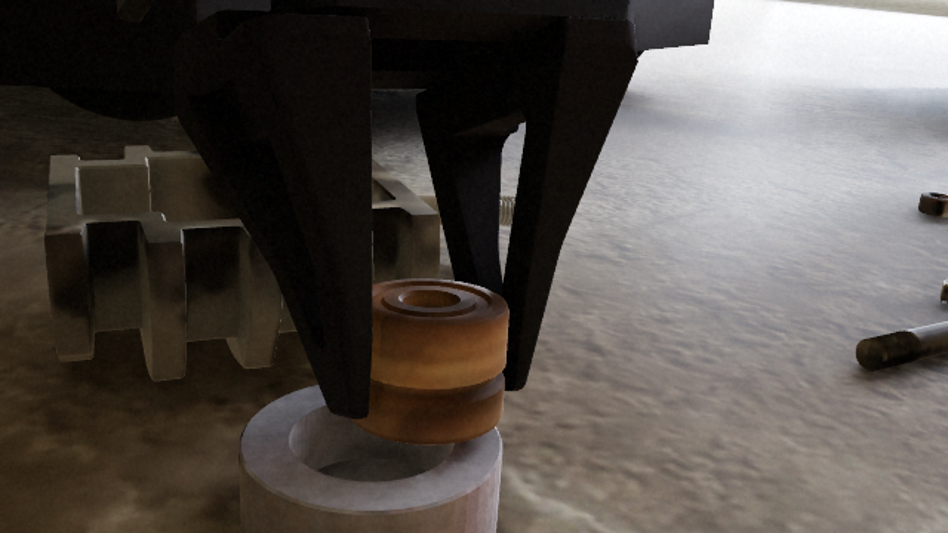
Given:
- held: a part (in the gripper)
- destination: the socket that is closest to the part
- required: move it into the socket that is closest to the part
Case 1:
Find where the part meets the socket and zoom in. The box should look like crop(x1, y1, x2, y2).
crop(160, 93, 600, 533)
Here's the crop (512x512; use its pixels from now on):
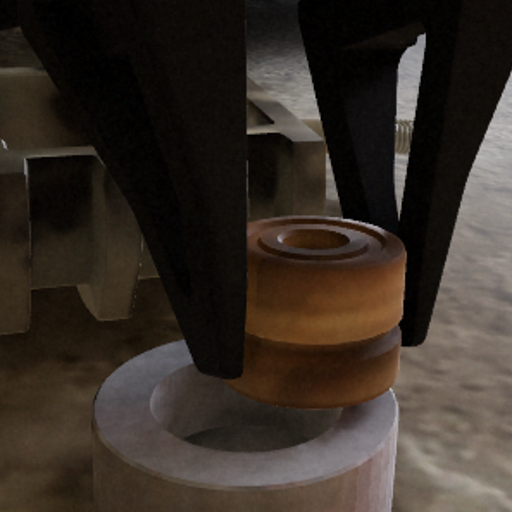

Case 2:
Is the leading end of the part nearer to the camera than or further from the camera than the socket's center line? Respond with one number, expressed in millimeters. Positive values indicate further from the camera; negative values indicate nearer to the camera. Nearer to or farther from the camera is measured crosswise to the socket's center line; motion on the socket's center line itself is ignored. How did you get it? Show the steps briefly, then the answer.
Leading end at [308, 373], socket at [247, 399]
Gap along the axis ≈ 2.7 mm
Pushed straight in, it lands at [308, 386]
Its miss has a component of 14.9 px further from the camera
Scale that way ≈ 2.72 px/mm
Offset = 14.9 / 2.72 = 5.5 mm
Answer: 5.5

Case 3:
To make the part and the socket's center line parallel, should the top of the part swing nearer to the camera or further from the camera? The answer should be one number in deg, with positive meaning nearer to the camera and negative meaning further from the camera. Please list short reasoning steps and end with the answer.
If it were straight, the part would be seen about 62° from end-on
It's seen about 66° from end-on
Its top leans 66 - 62 = 4° further from the camera, so its leading end points nearer to the camera
Answer: 4

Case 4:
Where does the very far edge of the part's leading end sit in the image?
[307, 339]

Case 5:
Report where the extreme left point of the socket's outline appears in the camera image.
[150, 397]

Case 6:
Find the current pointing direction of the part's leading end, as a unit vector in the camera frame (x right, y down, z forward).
[-0.05, 0.97, 0.26]

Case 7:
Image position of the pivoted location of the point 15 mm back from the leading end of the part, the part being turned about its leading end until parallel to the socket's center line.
[312, 300]

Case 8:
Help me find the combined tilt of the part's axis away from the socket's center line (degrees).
5 deg
